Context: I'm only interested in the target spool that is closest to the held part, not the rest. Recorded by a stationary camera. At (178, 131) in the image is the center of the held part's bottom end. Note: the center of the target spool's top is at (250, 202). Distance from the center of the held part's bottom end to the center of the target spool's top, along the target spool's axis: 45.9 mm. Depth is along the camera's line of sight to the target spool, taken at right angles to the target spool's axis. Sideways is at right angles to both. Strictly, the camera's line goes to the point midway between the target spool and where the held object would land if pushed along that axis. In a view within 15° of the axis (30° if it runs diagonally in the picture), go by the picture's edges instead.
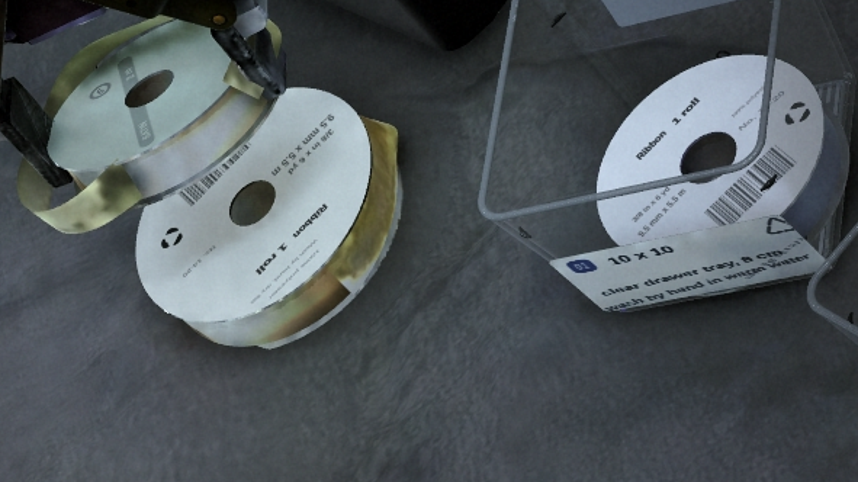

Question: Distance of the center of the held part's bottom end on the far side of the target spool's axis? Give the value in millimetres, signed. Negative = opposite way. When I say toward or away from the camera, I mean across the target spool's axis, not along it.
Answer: 0.0

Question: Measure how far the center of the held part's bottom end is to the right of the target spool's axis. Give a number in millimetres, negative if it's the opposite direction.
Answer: -0.9

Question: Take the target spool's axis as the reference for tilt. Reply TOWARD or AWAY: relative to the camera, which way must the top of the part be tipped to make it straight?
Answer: TOWARD

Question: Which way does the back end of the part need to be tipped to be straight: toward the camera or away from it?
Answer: The back end needs to be tipped toward the camera.
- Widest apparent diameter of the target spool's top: 277 px
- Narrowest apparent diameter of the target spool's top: 181 px
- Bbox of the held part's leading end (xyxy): [76, 53, 282, 212]
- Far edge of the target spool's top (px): (189, 139)
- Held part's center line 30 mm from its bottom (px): (133, 66)
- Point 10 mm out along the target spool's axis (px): (235, 187)
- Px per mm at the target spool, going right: 2.8
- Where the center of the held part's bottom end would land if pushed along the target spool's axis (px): (248, 204)
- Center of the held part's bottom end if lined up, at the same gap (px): (180, 129)
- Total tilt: 15.5°
